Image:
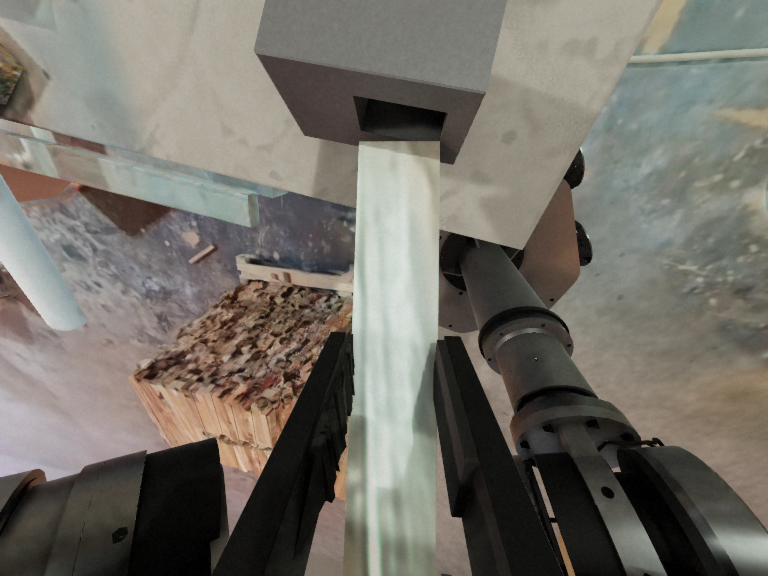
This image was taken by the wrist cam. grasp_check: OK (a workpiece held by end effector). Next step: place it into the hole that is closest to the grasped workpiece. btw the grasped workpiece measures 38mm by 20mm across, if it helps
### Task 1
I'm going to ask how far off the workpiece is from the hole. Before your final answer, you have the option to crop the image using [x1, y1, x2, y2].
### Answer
[150, 30, 620, 500]
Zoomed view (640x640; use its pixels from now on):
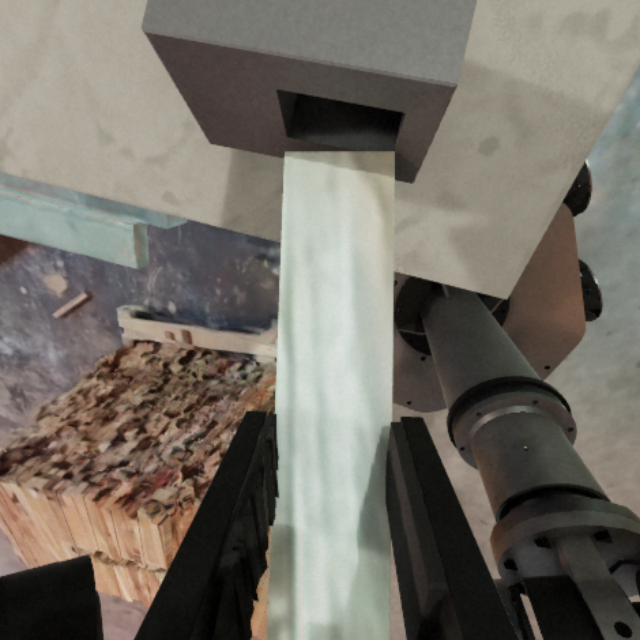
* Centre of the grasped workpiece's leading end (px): [338, 169]
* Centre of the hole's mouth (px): [339, 126]
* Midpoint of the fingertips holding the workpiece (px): [332, 452]
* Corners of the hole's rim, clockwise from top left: [276, 89], [405, 112], [392, 157], [286, 137]
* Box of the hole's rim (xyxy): [276, 89, 405, 157]
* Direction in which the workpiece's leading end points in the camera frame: [0.03, -1.00, 0.07]
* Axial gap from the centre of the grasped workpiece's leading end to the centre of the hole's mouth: 4.5 mm
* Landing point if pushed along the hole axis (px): [341, 158]
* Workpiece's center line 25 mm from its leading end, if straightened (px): [323, 234]
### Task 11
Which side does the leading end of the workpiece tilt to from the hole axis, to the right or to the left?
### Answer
Left
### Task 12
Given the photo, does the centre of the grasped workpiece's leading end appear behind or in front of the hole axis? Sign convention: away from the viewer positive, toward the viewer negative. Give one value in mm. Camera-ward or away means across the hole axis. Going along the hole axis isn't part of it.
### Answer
16.1
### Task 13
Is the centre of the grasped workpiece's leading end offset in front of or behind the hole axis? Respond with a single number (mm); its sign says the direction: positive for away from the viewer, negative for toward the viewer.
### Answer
16.1
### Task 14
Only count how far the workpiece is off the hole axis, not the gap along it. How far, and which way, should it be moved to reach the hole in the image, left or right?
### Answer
3.0 mm left
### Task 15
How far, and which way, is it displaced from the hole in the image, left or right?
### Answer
3.0 mm right
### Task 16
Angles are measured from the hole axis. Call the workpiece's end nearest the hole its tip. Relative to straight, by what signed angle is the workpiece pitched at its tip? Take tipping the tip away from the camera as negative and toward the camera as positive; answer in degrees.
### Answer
-5°
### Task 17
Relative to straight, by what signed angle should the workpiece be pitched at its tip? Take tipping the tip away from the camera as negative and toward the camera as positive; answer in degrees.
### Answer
+5°
